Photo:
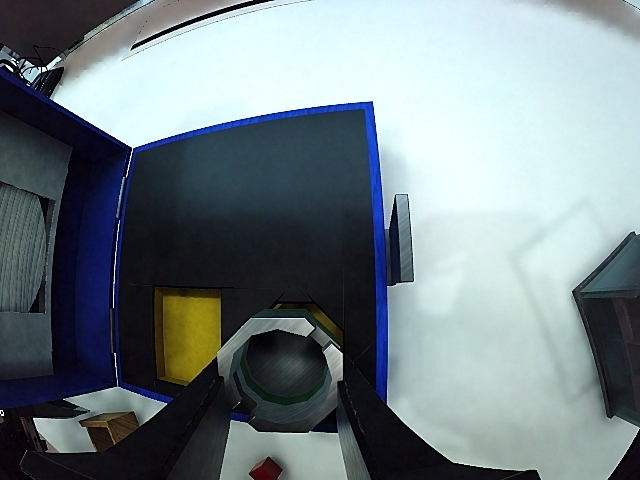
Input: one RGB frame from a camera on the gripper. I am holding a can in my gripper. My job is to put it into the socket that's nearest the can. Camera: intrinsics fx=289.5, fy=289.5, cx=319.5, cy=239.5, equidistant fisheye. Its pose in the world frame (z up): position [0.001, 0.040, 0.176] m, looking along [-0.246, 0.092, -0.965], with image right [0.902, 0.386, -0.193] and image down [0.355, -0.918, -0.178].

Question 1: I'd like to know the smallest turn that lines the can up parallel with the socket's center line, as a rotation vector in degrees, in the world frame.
[3, -13, 0]

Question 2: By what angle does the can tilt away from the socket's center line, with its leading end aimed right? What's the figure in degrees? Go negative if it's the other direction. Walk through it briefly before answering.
Leading end at (286, 356)
30 mm back along its center line: (279, 379)
If it were straight, that would be at (259, 374)
The difference has a component of 19.4 px right
At about 2.88 px/mm, that's 19.4 / 2.88 = 6.7 mm
Its tail end leans asin(6.7 / 30) = 13° that way, so its leading end points left
So: -13

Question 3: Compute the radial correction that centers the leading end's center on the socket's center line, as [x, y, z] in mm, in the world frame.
[0.0, 0.5, 0.0]

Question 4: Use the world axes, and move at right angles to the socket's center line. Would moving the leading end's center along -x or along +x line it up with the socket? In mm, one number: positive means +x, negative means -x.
0.0

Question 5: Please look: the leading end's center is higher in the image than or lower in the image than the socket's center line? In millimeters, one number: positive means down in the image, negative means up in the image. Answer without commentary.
0.5

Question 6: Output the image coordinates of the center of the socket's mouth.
(294, 350)

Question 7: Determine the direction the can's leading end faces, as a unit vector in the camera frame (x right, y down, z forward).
[-0.03, 0.14, 0.99]

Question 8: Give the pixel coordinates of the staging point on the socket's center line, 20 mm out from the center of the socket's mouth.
(280, 359)

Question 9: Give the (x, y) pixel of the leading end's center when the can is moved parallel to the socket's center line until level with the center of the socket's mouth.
(294, 351)

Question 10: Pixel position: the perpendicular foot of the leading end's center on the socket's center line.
(287, 355)
